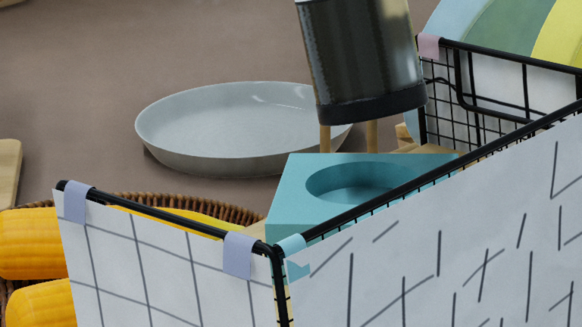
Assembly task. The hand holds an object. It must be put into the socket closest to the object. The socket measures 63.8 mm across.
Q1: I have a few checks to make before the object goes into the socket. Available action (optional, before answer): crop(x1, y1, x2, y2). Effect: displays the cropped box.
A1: crop(240, 0, 540, 300)
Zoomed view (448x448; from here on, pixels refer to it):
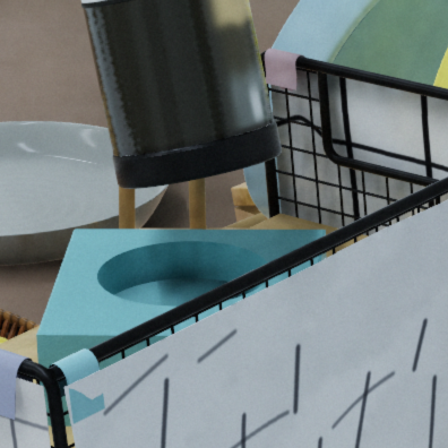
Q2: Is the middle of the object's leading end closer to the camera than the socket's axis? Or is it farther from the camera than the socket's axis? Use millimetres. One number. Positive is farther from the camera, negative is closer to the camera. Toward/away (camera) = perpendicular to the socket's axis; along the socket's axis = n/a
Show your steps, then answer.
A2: Leading end at (200, 170), socket at (183, 272)
Gap along the axis ≈ 38.2 mm
Pushed straight in, it lands at (203, 267)
Its miss has a component of 4.9 px farther from the camera
Scale that way ≈ 1.01 px/mm
Offset = 4.9 / 1.01 = 4.9 mm
=> 4.9
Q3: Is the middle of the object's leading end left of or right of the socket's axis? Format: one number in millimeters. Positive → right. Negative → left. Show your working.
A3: Leading end at (200, 170), socket at (183, 272)
Gap along the axis ≈ 38.2 mm
Pushed straight in, it lands at (203, 267)
Its miss has a component of 20.3 px right
Scale that way ≈ 2.71 px/mm
Offset = 20.3 / 2.71 = 7.5 mm
=> 7.5
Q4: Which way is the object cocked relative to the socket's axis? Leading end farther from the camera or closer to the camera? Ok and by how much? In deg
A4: 14° closer
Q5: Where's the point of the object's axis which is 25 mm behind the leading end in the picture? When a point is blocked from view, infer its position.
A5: (186, 103)
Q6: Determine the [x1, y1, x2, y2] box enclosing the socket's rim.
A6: [97, 241, 270, 306]
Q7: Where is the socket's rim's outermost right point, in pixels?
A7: (270, 269)
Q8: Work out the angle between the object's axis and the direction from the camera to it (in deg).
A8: 84
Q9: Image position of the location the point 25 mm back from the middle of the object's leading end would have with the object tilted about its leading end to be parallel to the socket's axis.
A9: (198, 105)
